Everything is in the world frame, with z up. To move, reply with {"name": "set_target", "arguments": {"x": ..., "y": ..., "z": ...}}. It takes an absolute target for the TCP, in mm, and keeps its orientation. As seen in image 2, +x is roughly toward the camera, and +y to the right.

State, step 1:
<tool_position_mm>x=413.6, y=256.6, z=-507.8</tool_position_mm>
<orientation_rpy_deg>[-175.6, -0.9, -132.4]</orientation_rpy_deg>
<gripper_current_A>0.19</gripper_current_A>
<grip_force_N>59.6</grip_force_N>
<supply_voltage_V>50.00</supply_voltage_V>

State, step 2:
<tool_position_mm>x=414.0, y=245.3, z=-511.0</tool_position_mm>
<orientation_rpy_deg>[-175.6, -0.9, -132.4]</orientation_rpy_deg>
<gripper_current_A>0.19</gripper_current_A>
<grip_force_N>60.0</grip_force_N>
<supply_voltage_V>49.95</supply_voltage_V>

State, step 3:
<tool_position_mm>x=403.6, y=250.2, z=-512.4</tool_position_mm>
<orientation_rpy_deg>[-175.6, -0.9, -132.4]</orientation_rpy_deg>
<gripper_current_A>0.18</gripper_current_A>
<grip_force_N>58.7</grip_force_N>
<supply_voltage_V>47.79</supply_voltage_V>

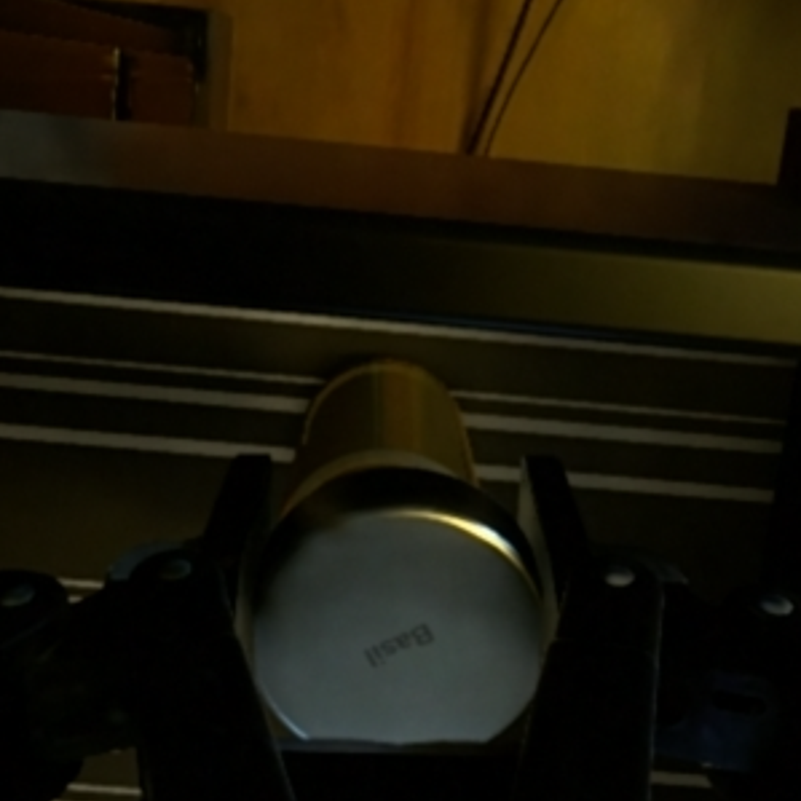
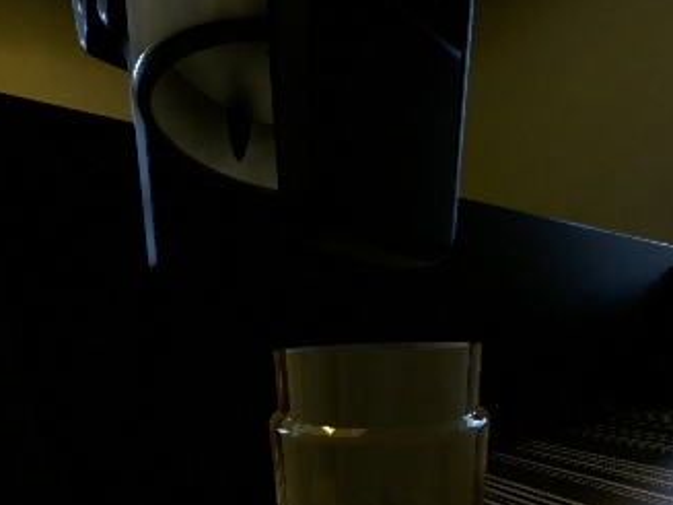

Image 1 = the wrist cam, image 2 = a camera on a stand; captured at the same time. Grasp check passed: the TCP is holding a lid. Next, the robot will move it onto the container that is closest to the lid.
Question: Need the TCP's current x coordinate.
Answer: 403.6 mm
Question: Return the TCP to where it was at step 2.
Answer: {"name": "set_target", "arguments": {"x": 414.0, "y": 245.3, "z": -511.0}}
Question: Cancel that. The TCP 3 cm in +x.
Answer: {"name": "set_target", "arguments": {"x": 433.6, "y": 250.2, "z": -512.4}}
